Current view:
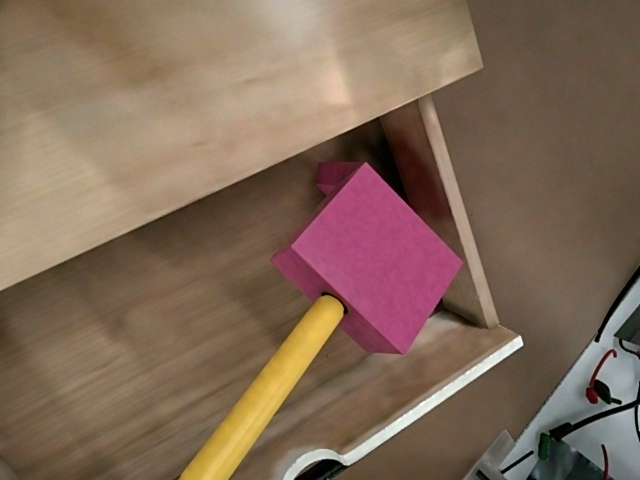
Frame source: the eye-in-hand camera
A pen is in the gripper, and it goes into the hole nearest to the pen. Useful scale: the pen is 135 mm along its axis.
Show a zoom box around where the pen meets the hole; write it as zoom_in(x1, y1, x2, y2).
zoom_in(260, 240, 400, 380)
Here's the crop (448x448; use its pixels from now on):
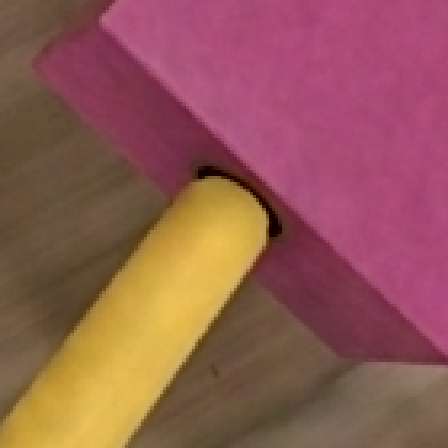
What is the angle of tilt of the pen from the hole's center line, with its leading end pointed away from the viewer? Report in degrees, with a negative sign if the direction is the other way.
8
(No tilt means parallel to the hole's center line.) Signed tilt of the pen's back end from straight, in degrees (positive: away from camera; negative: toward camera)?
-8°
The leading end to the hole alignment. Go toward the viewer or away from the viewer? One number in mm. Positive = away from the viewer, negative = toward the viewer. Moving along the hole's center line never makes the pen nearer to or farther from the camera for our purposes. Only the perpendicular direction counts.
2
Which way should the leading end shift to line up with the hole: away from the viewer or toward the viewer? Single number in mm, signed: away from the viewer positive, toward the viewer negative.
2
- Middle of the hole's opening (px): [239, 201]
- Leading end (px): [234, 203]
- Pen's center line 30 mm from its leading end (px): [119, 361]
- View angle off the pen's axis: 64°
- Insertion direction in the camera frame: [0.59, -0.69, 0.41]
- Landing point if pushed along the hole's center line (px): [239, 197]
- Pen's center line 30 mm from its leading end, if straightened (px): [111, 364]
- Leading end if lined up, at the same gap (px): [234, 207]
